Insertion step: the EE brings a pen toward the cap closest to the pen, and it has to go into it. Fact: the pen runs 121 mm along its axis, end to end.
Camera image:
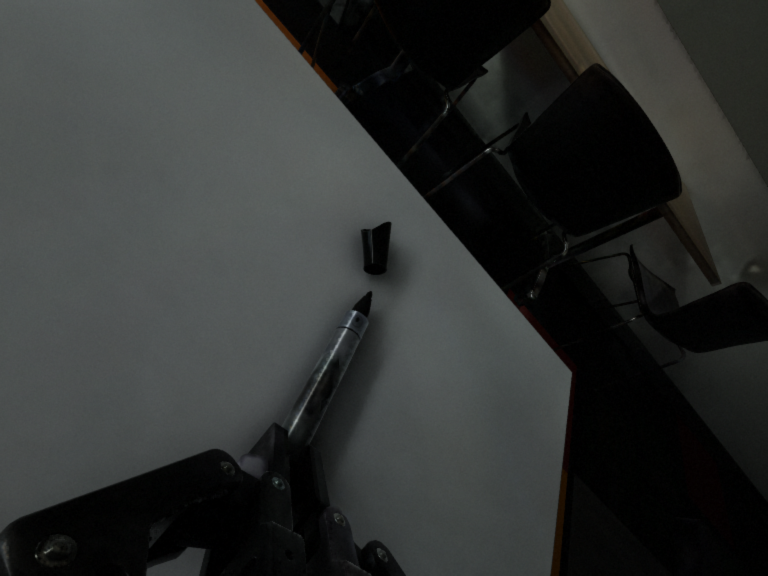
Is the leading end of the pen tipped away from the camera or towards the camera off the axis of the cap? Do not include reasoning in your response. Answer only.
Away
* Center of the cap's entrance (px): (375, 269)
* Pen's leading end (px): (371, 291)
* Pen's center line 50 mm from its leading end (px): (337, 354)
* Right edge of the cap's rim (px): (385, 269)
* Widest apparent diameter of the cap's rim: 20 px
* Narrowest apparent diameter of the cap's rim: 10 px
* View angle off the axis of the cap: 60°
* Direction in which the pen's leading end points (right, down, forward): [0.34, -0.69, 0.64]
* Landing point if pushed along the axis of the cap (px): (372, 269)
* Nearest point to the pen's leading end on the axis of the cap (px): (373, 291)
